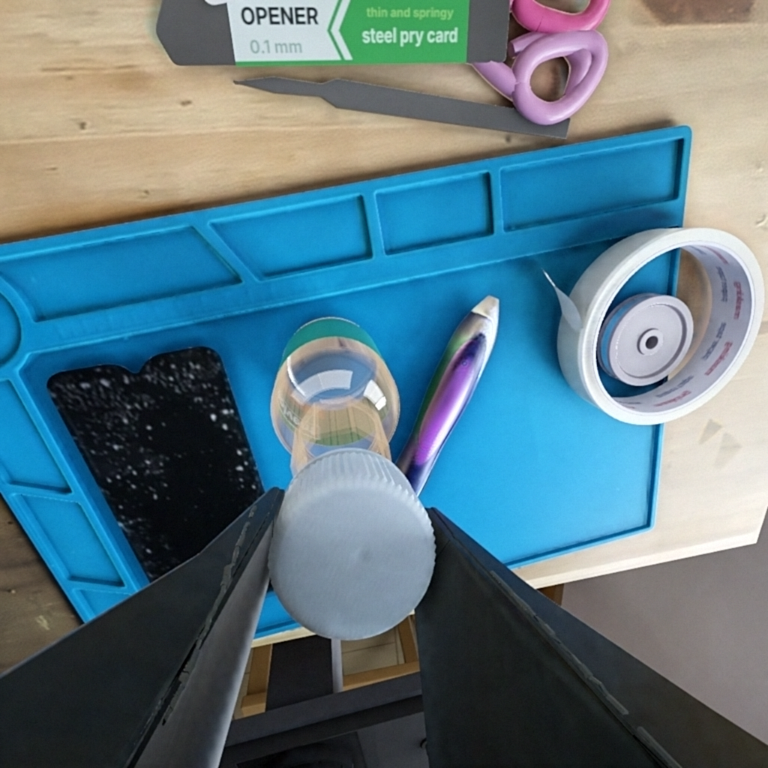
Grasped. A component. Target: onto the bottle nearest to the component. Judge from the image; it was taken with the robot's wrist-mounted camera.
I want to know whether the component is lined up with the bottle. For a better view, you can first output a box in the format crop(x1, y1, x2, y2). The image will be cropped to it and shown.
crop(180, 350, 530, 700)
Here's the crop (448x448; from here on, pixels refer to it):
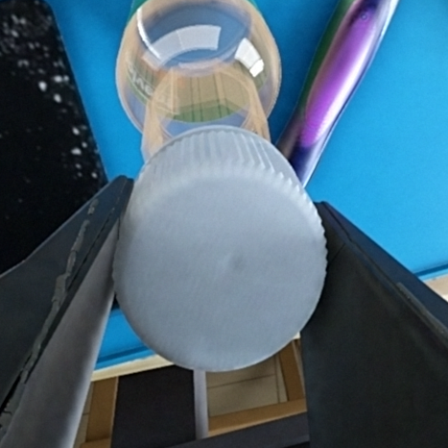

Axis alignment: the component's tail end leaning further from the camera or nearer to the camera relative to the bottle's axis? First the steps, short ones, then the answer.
Leading end at [216, 208]
20 mm back along its center line: [222, 259]
If it were straight, that would be at [225, 295]
The difference has a component of 30.9 px nearer to the camera
At about 5.18 px/mm, that's 30.9 / 5.18 = 6.0 mm
Its tail end leans asin(6.0 / 20) = 17° that way, so its leading end points further from the camera
So: nearer

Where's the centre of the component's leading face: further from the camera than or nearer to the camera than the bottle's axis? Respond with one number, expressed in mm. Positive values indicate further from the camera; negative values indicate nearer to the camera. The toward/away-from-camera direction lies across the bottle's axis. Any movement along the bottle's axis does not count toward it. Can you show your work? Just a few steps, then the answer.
Leading end at [216, 208], bottle at [209, 157]
Gap along the axis ≈ 7.8 mm
Pushed straight on, it lands at [213, 183]
Its miss has a component of 26.1 px further from the camera
Scale that way ≈ 4.26 px/mm
Offset = 26.1 / 4.26 = 6.1 mm
So: 6.1

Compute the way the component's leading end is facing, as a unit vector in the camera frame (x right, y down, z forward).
[-0.13, -0.05, 0.99]

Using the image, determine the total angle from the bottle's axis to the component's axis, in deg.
17
